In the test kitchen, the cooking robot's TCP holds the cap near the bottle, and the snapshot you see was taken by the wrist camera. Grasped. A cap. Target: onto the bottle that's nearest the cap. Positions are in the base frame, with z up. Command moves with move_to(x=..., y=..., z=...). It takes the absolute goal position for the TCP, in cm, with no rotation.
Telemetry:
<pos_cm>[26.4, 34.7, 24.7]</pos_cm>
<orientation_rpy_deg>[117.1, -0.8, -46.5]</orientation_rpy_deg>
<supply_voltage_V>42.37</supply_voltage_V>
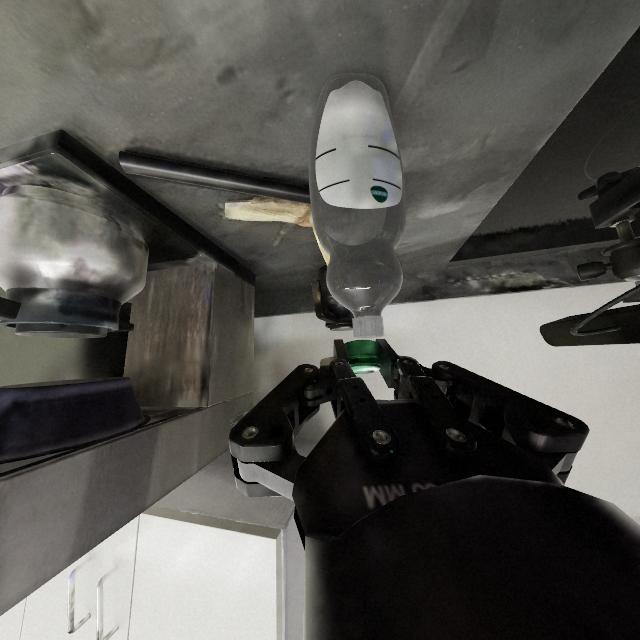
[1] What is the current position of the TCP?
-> [26.4, 34.7, 24.7]
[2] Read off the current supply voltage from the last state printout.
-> 42.37 V
